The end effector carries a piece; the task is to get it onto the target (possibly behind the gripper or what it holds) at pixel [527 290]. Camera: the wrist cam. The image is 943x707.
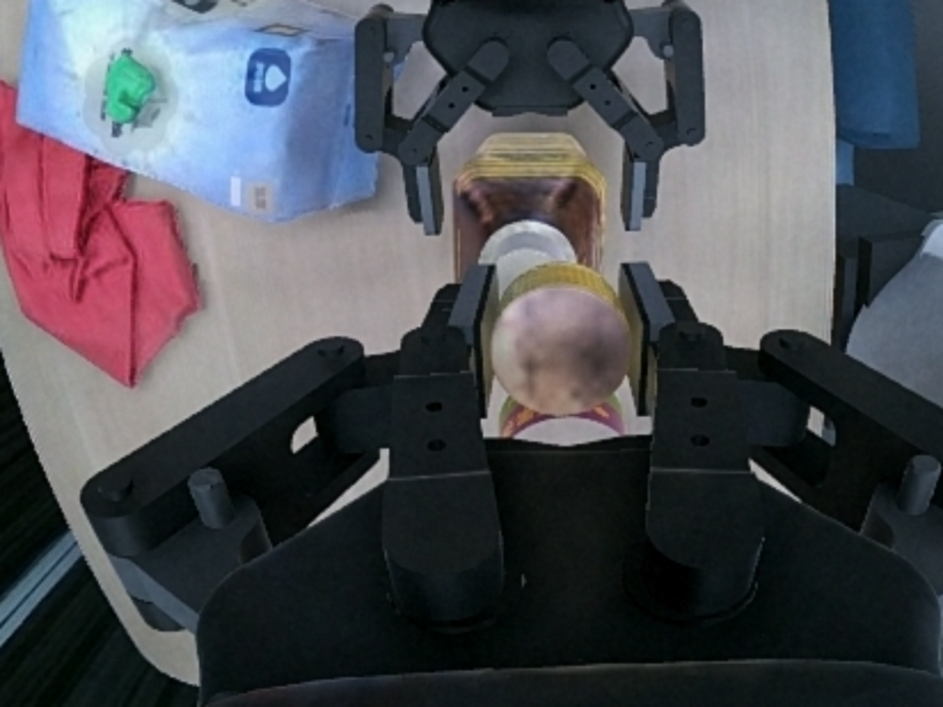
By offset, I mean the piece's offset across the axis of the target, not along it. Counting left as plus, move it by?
8.4 mm
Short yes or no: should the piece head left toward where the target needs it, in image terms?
Yes
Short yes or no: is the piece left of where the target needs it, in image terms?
No
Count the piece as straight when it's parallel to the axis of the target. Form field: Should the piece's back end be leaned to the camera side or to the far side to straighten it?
The back end should be leaned 5.7° to the far side.
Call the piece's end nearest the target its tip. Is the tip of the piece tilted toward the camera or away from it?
away
